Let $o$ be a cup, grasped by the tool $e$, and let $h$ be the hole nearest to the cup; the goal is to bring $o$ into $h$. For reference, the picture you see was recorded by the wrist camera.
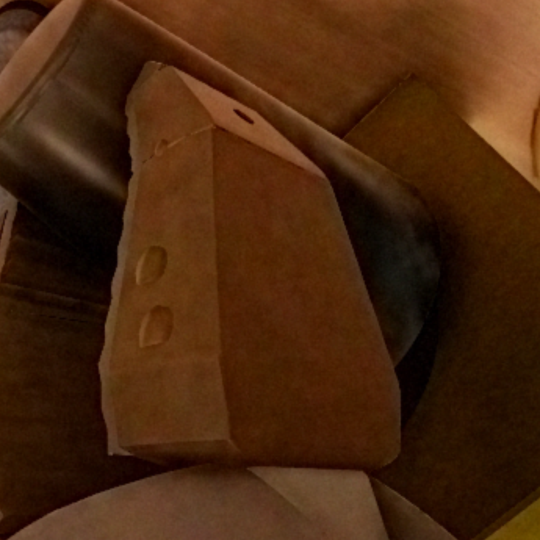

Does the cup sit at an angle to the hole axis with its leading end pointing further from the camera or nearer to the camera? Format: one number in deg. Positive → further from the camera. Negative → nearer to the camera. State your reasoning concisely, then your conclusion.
Leading end at (333, 284)
50 mm back along its center line: (206, 197)
If it were straight, that would be at (212, 203)
The difference has a component of 8.7 px further from the camera
At about 2.05 px/mm, that's 8.7 / 2.05 = 4.2 mm
Its back end leans asin(4.2 / 50) = 5° that way, so its leading end points nearer to the camera
=> -5

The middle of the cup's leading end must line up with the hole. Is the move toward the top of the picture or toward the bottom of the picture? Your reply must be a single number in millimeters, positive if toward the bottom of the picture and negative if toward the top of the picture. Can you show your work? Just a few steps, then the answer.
Leading end at (333, 284), hole at (324, 338)
Gap along the axis ≈ 8.2 mm
Pushed straight in, it lands at (350, 296)
Its miss has a component of 49.2 px toward the top of the picture
Scale that way ≈ 3.43 px/mm
Offset = 49.2 / 3.43 = 14.3 mm
=> 14.3

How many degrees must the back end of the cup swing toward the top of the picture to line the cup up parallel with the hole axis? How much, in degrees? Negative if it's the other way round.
-1
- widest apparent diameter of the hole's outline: 268 px
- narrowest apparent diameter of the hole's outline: 195 px
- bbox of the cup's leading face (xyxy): [242, 174, 443, 417]
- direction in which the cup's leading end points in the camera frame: [0.71, 0.56, 0.43]
